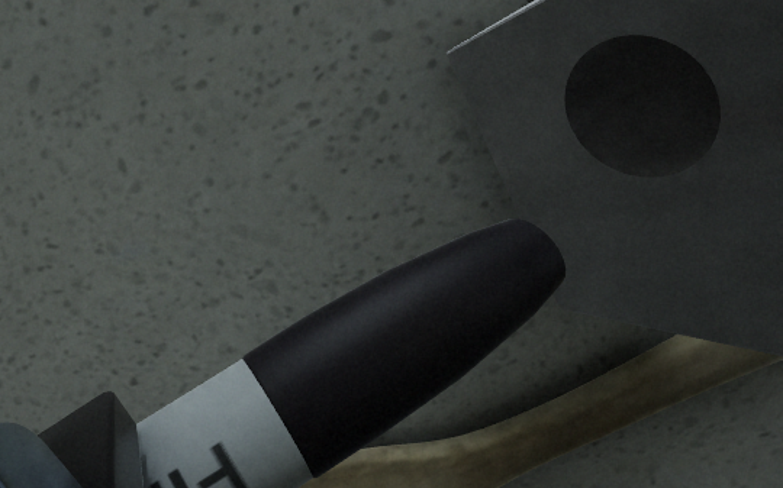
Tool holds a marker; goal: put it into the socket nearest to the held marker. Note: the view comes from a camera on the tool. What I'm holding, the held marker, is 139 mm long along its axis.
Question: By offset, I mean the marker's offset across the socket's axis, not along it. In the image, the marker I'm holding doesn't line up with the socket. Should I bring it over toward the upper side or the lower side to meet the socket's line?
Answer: upper
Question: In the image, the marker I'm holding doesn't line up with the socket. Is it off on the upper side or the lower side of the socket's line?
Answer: lower
